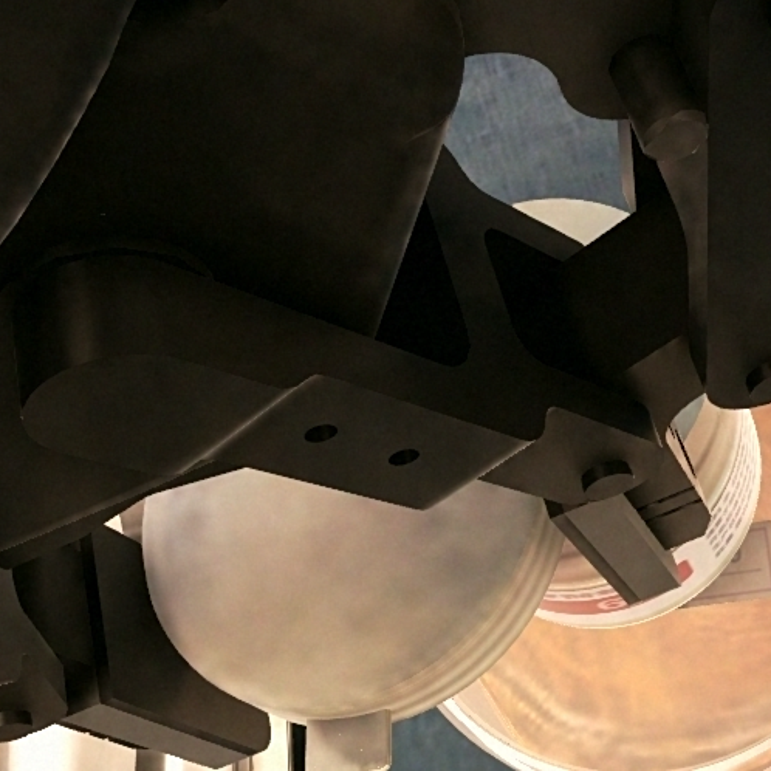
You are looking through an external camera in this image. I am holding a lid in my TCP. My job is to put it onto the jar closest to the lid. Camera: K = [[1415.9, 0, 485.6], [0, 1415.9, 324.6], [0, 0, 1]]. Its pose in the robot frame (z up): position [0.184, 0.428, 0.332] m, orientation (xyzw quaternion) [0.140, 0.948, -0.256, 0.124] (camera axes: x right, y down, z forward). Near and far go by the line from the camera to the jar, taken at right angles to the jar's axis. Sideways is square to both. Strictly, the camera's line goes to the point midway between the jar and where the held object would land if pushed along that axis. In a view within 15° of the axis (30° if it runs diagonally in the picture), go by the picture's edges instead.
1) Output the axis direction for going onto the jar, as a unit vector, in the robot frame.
[0.00, 0.00, -1.00]
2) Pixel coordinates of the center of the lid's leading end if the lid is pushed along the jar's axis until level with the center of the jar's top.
(381, 527)
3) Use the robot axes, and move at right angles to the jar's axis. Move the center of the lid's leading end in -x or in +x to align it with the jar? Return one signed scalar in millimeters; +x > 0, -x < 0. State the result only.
-23.5
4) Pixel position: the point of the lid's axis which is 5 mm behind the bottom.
(351, 501)
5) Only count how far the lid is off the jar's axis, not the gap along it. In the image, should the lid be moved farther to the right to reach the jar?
Yes
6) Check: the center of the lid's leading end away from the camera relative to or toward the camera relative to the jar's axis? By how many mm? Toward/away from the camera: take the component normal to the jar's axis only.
5.0 mm toward
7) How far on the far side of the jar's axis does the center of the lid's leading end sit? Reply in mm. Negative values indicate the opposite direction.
-5.0
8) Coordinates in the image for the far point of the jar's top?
(424, 247)
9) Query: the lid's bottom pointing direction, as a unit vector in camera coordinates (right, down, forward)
[0.33, 0.45, 0.83]
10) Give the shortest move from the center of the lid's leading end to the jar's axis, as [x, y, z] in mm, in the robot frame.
[-23.5, -16.3, 0.0]
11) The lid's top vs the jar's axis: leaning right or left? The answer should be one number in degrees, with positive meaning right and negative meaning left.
-1
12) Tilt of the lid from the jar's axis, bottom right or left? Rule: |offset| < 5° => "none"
none
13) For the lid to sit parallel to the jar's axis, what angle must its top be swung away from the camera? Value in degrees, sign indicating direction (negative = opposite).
-1
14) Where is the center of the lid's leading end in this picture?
(368, 515)
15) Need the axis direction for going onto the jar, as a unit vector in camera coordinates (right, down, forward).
[0.31, 0.45, 0.84]
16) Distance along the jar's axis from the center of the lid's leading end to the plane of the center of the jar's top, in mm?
4.4 mm
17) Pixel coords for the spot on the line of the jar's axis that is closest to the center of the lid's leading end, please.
(517, 342)
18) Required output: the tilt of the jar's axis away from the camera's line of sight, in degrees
31
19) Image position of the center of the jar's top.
(527, 358)
